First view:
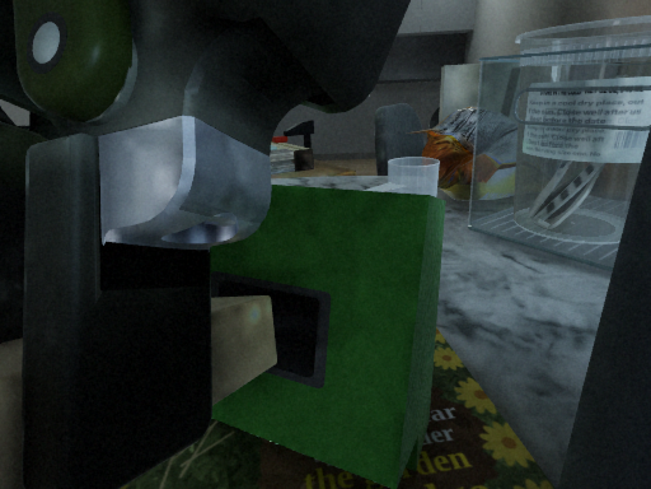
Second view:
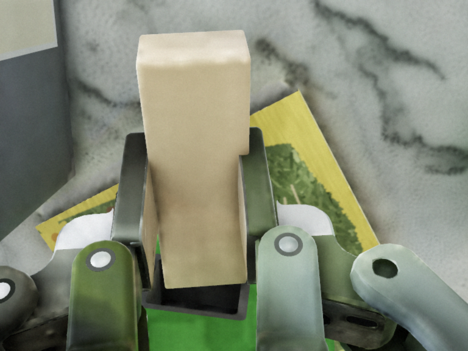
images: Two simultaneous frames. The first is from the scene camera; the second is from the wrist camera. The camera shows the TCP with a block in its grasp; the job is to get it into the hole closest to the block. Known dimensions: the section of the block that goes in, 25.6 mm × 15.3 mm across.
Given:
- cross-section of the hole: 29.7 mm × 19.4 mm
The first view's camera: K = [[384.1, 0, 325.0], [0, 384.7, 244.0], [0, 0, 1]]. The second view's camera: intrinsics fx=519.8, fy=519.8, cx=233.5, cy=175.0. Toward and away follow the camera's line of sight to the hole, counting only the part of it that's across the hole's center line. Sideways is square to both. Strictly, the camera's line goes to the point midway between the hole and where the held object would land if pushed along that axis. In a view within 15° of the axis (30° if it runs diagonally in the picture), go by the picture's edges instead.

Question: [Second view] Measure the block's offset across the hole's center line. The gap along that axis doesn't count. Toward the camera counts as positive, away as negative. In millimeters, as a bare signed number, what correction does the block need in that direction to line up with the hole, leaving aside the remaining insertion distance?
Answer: -2

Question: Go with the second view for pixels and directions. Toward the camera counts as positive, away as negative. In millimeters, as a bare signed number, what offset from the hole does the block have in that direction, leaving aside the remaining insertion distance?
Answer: 2

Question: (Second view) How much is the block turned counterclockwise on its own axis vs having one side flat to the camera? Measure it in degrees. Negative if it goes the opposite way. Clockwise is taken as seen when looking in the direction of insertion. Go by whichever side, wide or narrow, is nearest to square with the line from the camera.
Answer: -2

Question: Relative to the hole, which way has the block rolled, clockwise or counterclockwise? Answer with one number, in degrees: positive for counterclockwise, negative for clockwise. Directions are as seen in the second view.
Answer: 12

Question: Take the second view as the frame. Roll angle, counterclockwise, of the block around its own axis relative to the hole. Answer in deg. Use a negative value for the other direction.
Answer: 12

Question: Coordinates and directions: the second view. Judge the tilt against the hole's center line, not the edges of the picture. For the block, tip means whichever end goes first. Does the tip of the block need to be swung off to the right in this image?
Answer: No.

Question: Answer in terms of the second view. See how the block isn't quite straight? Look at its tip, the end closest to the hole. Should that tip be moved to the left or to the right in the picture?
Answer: Left

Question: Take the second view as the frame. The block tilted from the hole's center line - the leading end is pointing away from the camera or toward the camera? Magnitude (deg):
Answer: away, 1 degree

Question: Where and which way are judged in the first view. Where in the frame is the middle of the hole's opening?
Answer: (263, 326)

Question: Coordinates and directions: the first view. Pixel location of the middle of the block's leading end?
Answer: (227, 329)

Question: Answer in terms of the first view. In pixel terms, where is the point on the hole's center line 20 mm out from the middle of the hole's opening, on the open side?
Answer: (208, 350)

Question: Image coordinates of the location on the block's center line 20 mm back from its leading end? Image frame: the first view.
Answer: (161, 355)

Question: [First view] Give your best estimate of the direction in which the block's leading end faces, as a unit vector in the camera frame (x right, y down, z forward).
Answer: [0.36, -0.03, 0.93]

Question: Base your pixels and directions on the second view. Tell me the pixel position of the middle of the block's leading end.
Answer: (205, 268)

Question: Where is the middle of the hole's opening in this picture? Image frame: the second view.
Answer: (196, 285)

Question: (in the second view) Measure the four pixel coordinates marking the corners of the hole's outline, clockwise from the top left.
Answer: (159, 258), (244, 268), (236, 315), (144, 302)

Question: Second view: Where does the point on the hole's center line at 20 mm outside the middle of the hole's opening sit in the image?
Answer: (195, 241)

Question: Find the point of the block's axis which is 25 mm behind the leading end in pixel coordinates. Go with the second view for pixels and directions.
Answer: (199, 209)

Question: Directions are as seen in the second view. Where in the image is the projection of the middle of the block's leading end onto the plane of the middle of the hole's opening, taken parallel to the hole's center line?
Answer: (205, 289)

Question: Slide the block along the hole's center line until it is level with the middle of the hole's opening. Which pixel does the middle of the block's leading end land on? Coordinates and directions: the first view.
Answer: (253, 319)
